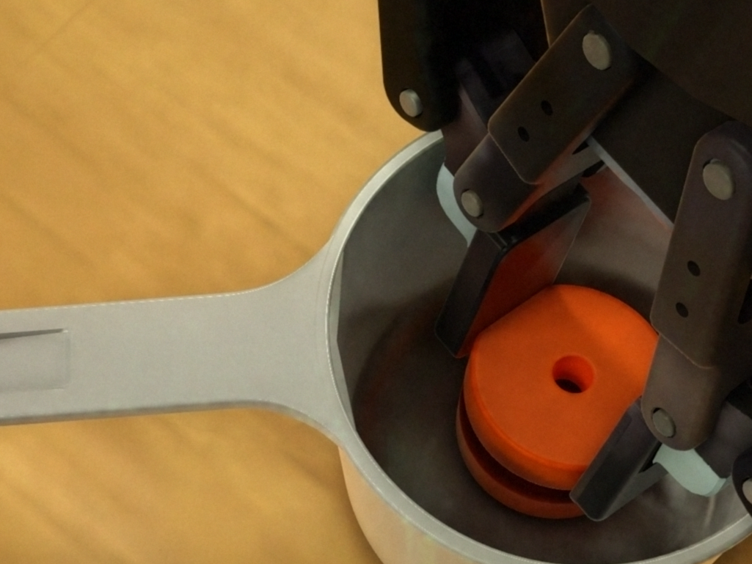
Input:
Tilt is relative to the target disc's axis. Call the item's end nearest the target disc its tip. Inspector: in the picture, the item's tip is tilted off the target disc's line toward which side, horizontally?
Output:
Left
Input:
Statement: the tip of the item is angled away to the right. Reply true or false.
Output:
false
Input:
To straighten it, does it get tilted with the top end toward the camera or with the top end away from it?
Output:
Top toward
